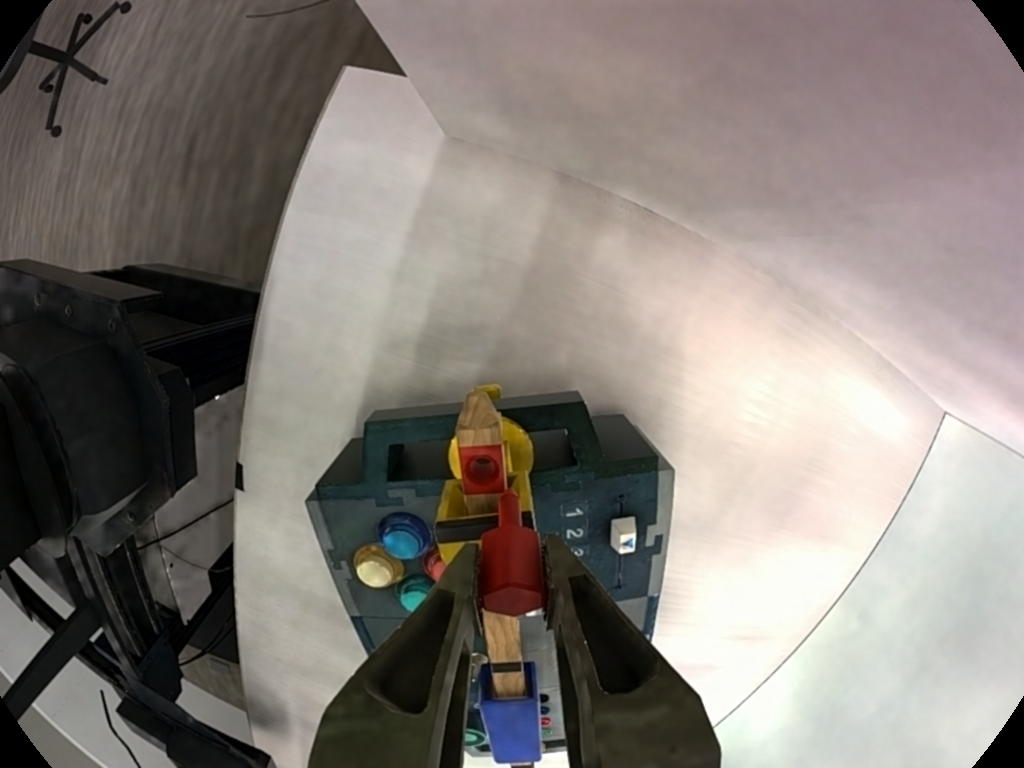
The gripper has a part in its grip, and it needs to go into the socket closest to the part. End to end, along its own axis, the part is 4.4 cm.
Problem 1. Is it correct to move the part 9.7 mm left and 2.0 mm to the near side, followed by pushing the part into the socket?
No. Swing the part's rear end 15° to the near side, pivoting on its leading end. Then make that move, and push it straight in.
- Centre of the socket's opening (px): (482, 470)
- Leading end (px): (509, 490)
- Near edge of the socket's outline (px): (482, 456)
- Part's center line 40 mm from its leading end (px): (512, 590)
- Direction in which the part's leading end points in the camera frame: [-0.03, -0.50, 0.87]
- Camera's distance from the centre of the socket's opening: 15.1 cm
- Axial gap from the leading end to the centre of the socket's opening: 10.7 mm
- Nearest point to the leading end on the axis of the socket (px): (481, 484)
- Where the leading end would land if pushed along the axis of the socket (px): (508, 476)
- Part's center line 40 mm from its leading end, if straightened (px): (512, 566)
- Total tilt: 15°
